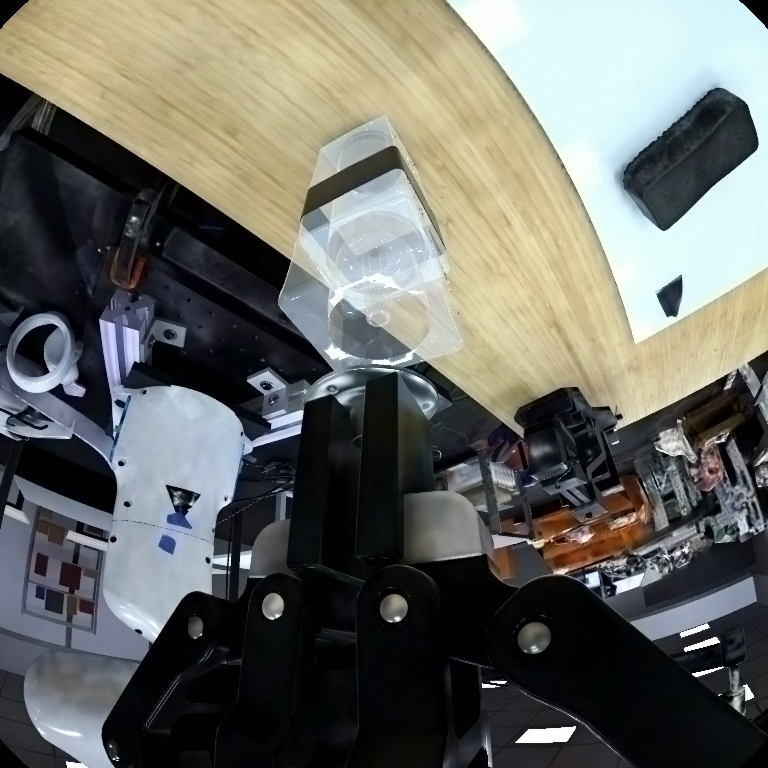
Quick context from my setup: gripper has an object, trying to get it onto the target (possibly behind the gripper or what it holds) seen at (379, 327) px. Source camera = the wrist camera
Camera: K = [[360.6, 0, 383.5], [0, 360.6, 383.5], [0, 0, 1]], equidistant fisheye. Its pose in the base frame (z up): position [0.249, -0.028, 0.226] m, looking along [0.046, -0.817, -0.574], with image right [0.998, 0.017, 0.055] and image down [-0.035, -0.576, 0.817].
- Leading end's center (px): (371, 405)
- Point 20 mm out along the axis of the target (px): (382, 381)
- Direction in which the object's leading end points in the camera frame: [-0.06, -0.82, 0.58]
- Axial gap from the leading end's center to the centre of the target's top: 31.4 mm
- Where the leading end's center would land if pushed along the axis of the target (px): (367, 312)
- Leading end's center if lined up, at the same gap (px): (385, 418)
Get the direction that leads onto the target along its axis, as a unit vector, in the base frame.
[0.00, 0.00, -1.00]
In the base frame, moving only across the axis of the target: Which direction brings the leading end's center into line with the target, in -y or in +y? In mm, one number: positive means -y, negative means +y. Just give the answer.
6.2
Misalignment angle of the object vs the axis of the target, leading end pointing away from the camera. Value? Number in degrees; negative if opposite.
0
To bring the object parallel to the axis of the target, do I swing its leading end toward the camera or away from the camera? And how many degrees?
0°
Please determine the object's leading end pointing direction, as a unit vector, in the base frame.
[0.00, 0.00, -1.00]
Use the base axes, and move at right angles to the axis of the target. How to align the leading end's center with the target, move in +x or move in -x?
+x
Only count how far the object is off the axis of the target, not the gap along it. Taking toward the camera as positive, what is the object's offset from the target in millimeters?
6.3 mm
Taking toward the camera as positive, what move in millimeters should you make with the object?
-6.3 mm
